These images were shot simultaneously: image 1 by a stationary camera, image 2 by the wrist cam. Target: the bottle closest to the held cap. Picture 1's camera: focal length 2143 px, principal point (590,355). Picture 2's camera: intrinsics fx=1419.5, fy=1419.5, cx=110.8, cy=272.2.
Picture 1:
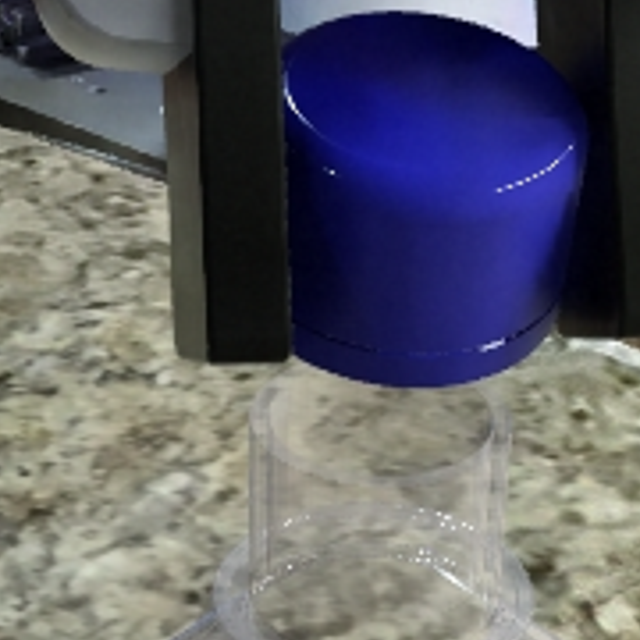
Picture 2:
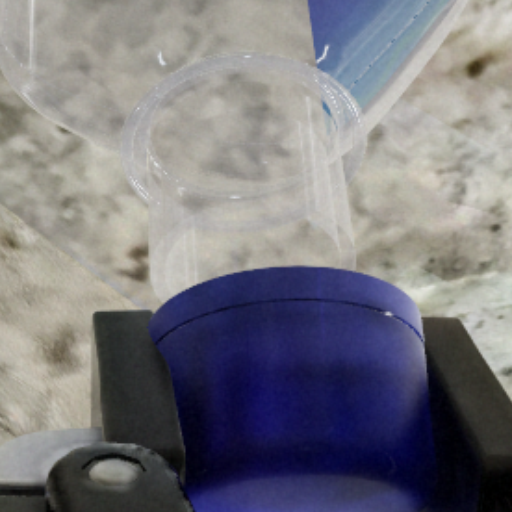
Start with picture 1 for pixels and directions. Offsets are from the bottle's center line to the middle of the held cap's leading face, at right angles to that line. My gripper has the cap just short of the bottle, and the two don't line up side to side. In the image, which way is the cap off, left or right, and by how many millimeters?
Right, 1.0 mm
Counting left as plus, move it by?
1.0 mm
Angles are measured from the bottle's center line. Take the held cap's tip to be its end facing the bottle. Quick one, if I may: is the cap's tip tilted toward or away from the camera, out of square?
Away
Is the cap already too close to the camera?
No
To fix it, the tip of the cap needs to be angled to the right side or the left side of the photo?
It needs to be angled to the right side.
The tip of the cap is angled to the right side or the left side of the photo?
It is angled to the left side.
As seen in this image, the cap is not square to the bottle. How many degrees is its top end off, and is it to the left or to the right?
4 degrees, to the right
